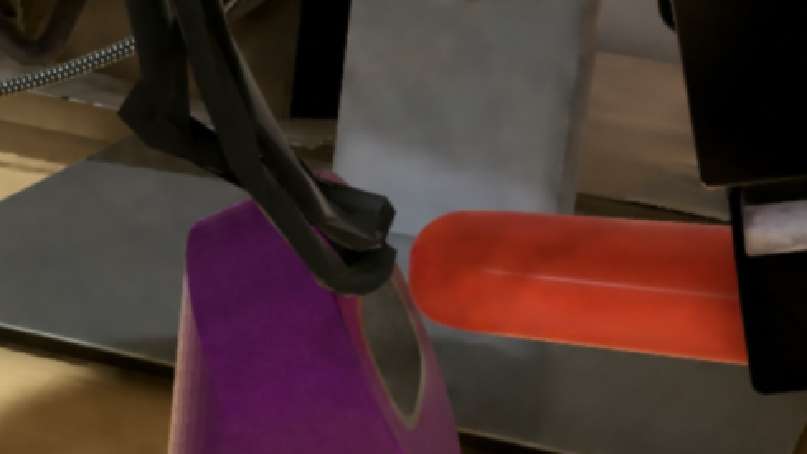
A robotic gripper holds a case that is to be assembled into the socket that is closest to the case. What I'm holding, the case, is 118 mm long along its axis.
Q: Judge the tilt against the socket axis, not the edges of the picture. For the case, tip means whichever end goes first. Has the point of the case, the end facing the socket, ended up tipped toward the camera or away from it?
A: Toward the camera
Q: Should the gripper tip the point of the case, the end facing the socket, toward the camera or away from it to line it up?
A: Away from it
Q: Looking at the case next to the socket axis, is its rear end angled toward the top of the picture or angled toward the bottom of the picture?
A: down
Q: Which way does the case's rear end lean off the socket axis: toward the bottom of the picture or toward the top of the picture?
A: down
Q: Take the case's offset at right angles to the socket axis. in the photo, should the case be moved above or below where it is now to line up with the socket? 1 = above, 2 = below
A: 2
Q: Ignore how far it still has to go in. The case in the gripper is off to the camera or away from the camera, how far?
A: Away from the camera, 19.7 mm.
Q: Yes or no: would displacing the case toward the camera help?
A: Yes
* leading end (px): (410, 262)
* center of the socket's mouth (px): (392, 337)
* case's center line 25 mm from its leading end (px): (544, 275)
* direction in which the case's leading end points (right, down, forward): [-0.97, -0.10, 0.21]
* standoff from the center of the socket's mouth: 4.3 mm
